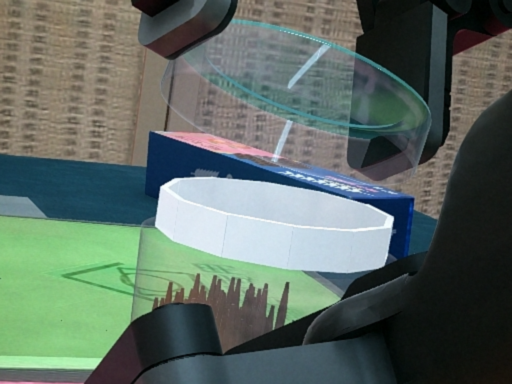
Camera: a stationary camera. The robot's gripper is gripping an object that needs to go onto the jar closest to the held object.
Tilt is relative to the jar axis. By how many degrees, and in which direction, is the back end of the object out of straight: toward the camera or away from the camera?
22°, away from the camera

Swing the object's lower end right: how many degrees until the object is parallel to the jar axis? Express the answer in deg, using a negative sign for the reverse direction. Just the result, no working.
10

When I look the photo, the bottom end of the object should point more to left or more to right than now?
right

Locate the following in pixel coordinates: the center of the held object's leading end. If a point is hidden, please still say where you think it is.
[285, 133]

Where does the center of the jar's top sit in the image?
[278, 201]

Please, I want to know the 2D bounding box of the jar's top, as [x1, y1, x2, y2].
[163, 177, 394, 228]

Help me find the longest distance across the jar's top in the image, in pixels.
234 px

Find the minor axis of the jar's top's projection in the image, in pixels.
38 px

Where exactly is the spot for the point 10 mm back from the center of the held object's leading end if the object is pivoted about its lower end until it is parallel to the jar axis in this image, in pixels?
[293, 84]

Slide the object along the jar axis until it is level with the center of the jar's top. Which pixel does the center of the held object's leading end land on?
[275, 200]
